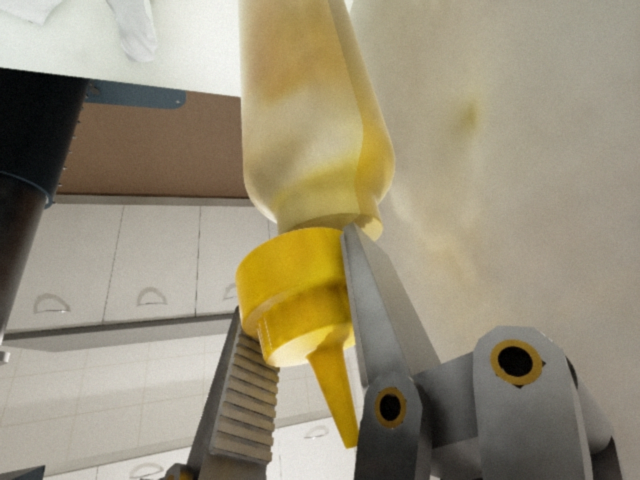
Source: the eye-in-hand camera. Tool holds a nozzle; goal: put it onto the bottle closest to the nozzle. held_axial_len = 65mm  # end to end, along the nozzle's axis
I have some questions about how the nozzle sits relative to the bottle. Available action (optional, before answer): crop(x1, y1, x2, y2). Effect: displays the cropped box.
crop(80, 90, 470, 480)
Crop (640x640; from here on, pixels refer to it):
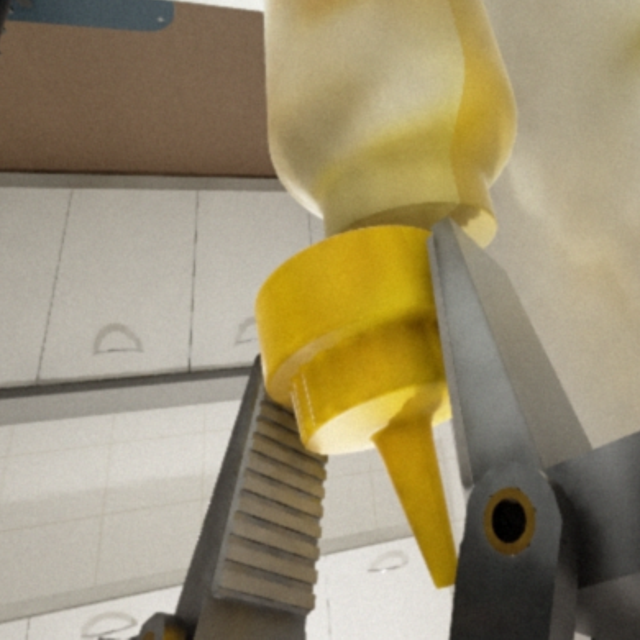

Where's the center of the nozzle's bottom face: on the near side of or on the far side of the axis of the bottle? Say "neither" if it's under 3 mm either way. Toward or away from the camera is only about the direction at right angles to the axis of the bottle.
Near side

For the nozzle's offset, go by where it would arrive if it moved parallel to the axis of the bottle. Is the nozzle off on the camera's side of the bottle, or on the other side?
the camera's side

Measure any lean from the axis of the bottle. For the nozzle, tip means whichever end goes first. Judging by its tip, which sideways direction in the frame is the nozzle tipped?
Left

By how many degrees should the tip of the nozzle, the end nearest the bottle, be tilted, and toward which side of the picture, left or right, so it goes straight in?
10° to the right

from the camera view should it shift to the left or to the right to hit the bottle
to the right

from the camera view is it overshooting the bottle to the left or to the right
to the left

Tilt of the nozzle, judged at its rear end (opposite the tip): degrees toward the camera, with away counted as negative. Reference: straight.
10°

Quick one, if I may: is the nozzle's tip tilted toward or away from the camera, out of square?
Away

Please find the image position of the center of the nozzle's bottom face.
(359, 291)

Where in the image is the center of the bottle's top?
(412, 246)

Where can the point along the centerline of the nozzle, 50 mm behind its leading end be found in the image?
(423, 498)

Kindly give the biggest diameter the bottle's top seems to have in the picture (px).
174 px

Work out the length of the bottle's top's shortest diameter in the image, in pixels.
71 px

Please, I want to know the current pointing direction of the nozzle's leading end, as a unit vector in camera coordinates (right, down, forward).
[-0.30, -0.78, 0.56]

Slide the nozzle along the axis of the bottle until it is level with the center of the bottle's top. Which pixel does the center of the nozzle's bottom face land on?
(354, 246)

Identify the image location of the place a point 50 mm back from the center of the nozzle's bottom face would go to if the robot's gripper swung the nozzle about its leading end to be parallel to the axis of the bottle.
(384, 508)

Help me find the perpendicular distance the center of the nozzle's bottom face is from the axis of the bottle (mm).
17.2 mm
